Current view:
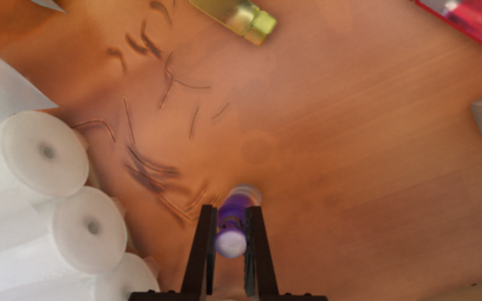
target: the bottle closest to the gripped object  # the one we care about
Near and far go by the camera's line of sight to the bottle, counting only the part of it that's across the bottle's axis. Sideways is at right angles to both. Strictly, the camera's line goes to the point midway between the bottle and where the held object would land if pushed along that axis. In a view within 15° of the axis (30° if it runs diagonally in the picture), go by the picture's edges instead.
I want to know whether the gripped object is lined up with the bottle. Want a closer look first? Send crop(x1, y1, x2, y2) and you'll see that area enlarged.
crop(200, 180, 300, 280)
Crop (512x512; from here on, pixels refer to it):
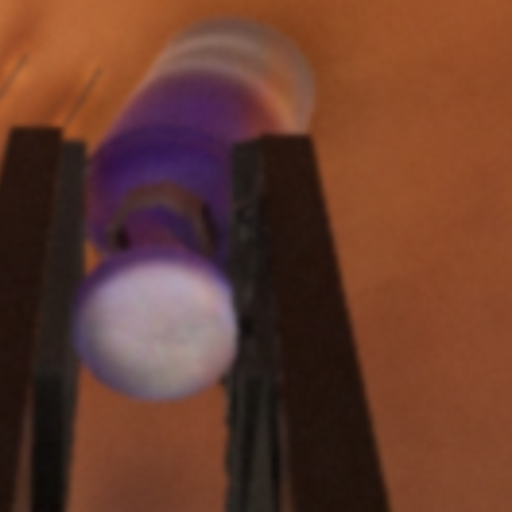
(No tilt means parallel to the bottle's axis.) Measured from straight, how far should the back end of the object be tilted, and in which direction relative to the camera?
6°, away from the camera
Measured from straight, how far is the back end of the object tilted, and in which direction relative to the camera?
6°, toward the camera
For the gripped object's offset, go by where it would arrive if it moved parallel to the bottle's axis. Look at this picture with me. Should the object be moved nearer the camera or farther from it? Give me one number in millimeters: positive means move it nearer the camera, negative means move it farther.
-4.1 mm
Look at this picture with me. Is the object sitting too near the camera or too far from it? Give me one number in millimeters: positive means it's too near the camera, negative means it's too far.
+4.1 mm
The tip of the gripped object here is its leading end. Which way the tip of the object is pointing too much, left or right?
It points too much to the left.
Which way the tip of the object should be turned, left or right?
It should be turned to the right.
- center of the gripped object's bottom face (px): (156, 306)
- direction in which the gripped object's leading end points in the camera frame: [-0.02, -0.25, 0.97]
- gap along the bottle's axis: 18.6 mm
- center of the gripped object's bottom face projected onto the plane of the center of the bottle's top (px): (191, 226)
